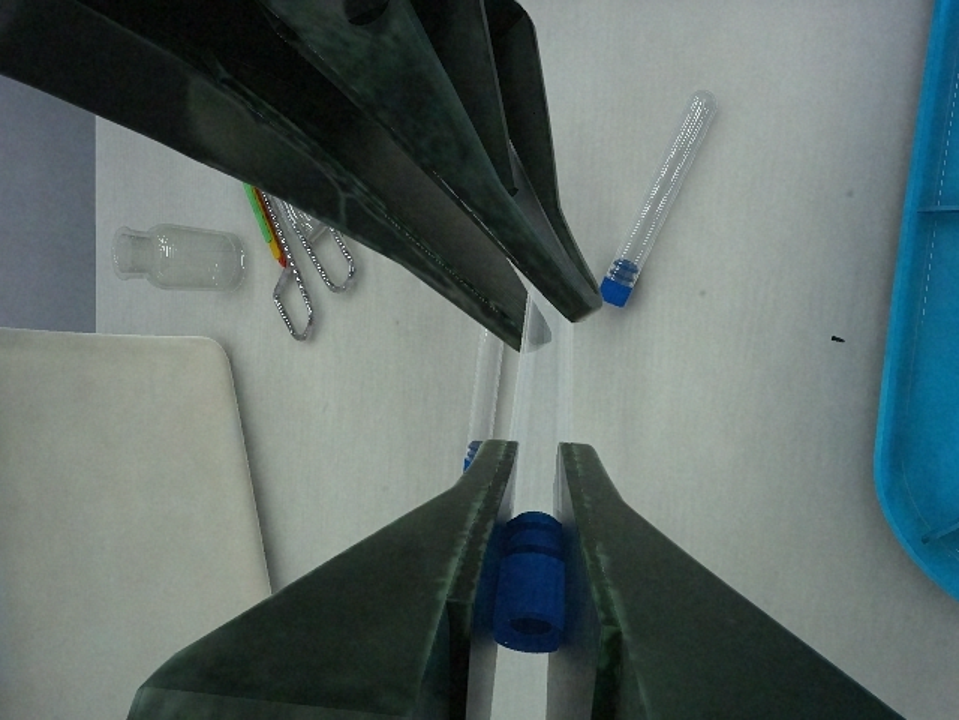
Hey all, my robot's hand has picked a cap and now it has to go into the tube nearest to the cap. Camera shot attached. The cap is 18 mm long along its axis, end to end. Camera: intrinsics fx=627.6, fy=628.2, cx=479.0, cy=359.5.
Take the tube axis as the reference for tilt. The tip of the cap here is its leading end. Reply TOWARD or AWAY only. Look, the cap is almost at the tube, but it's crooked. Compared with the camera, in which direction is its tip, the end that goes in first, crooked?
TOWARD
